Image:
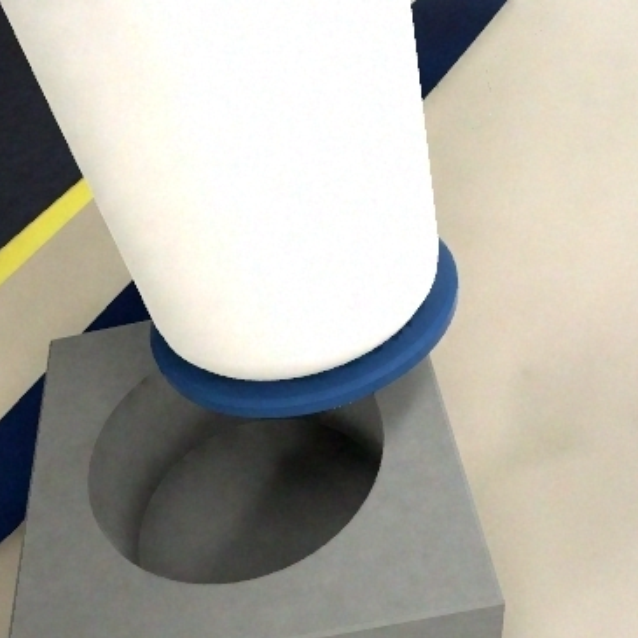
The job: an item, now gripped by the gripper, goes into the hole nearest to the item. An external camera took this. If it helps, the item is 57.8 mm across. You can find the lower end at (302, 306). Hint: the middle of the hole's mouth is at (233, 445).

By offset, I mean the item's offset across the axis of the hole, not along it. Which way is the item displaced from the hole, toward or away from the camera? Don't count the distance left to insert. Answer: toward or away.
away
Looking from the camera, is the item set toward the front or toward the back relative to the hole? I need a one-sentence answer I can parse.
It is set toward the back.
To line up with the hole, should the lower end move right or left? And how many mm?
20.5 mm left
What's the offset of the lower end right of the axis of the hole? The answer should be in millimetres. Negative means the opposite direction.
+20.5
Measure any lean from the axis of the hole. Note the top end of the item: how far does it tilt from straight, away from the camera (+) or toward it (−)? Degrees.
6°
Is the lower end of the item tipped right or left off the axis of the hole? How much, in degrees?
2° right
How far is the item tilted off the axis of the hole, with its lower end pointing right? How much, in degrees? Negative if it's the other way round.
+2
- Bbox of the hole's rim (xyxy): [87, 336, 383, 584]
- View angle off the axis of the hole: 39°
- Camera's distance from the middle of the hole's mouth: 14.8 cm
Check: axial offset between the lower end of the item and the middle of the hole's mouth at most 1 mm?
No
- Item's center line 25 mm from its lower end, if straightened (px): (276, 194)
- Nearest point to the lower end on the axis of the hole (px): (208, 384)
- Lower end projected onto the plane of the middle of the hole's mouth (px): (317, 372)
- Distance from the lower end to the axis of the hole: 23.8 mm
